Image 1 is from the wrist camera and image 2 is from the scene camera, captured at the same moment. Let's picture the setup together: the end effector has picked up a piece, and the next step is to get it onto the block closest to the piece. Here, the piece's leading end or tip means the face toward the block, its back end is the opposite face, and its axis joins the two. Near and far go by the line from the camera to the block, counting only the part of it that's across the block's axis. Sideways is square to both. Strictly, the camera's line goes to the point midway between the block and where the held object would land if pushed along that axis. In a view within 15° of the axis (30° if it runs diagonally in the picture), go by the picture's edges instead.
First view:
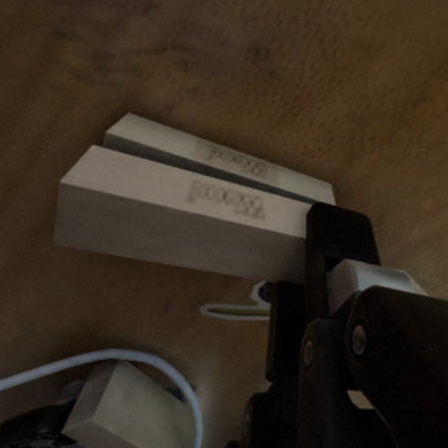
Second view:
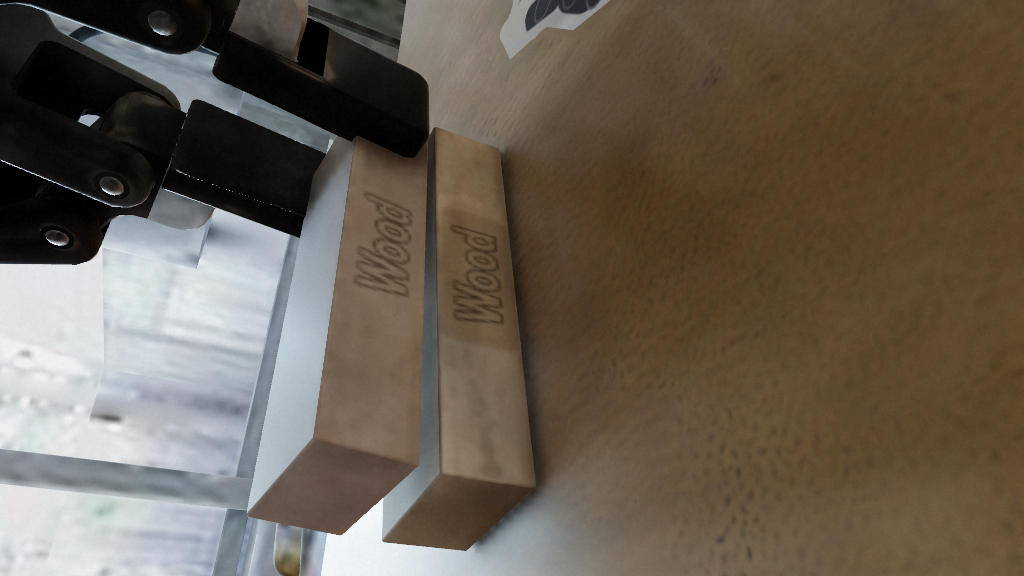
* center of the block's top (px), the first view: (222, 201)
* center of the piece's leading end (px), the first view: (221, 208)
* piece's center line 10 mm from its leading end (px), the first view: (215, 233)
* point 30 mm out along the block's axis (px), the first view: (200, 277)
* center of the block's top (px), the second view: (410, 308)
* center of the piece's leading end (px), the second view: (391, 303)
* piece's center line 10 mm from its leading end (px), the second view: (338, 283)
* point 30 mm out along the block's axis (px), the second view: (233, 266)
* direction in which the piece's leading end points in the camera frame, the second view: [0.83, 0.34, 0.45]
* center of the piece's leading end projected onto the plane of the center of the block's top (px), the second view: (410, 307)
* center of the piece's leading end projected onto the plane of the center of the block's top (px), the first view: (223, 201)
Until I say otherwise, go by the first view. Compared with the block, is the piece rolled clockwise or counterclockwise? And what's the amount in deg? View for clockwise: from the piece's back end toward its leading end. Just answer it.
counterclockwise, 1°
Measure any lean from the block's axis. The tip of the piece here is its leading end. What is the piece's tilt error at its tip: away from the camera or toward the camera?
The tip is off by 8° toward the camera.
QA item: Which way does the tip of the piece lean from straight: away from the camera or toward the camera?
The tip leans 8° toward the camera.
